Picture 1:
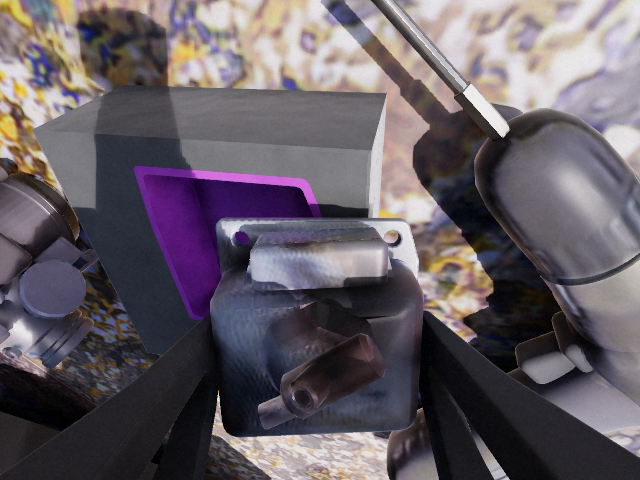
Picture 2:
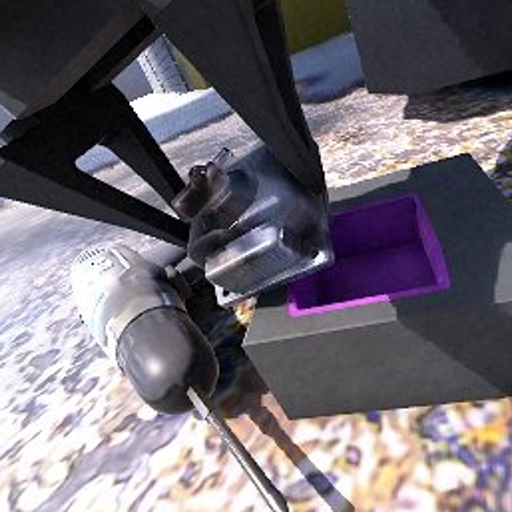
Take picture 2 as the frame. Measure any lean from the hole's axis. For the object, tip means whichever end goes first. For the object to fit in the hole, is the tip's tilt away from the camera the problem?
Yes

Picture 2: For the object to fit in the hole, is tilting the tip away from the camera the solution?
No

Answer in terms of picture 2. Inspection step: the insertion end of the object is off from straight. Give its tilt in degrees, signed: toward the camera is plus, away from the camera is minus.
-18°

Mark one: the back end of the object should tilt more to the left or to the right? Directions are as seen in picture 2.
right

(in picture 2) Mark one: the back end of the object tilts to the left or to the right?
left

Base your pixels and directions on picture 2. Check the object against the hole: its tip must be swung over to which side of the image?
Left

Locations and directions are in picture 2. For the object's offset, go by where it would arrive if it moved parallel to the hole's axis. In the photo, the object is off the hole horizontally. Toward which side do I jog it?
The right side

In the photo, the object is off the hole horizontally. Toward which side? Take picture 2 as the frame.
The left side

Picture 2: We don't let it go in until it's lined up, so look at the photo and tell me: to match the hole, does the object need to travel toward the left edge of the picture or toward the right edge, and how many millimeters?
Toward the right edge, 31.7 mm

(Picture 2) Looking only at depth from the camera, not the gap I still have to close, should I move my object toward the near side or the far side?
Toward the near side.

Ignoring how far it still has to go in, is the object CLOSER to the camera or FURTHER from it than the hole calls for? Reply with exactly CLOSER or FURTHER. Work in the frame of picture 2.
FURTHER
